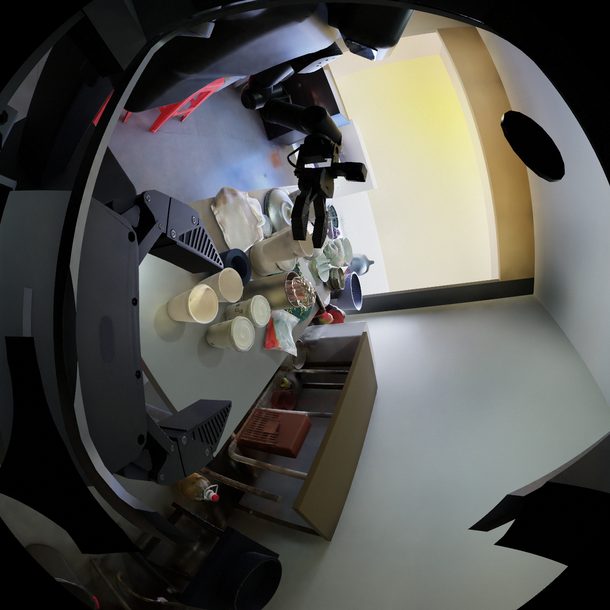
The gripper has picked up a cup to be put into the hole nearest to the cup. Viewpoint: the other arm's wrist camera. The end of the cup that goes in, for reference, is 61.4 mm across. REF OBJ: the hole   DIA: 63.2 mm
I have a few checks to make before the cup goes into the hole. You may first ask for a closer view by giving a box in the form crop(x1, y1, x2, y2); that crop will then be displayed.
crop(200, 180, 330, 310)
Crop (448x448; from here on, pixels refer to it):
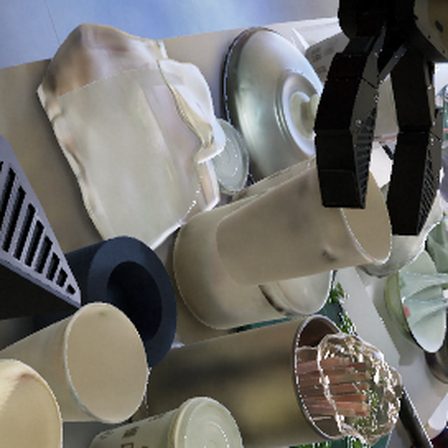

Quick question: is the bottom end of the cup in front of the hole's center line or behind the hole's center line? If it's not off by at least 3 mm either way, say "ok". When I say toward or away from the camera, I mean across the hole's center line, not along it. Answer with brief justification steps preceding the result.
Leading end at (238, 251), hole at (135, 301)
Gap along the axis ≈ 97.0 mm
Pushed straight in, it lands at (134, 279)
Its miss has a component of 4.5 px away from the viewer
Scale that way ≈ 0.85 px/mm
Offset = 4.5 / 0.85 = 5.3 mm
Answer: Behind

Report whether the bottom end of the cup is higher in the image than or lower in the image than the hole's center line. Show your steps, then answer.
Leading end at (238, 251), hole at (135, 301)
Gap along the axis ≈ 97.0 mm
Pushed straight in, it lands at (134, 279)
Its miss has a component of 21.7 px toward the top of the picture
Scale that way ≈ 1.32 px/mm
Offset = 21.7 / 1.32 = 16.4 mm
Answer: Higher
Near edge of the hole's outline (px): (108, 309)
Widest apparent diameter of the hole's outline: 84 px
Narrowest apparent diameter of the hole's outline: 54 px
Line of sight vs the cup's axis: 60°
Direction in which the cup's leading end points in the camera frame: [-0.88, 0.21, 0.43]
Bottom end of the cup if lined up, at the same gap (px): (239, 275)
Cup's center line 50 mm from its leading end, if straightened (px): (299, 236)
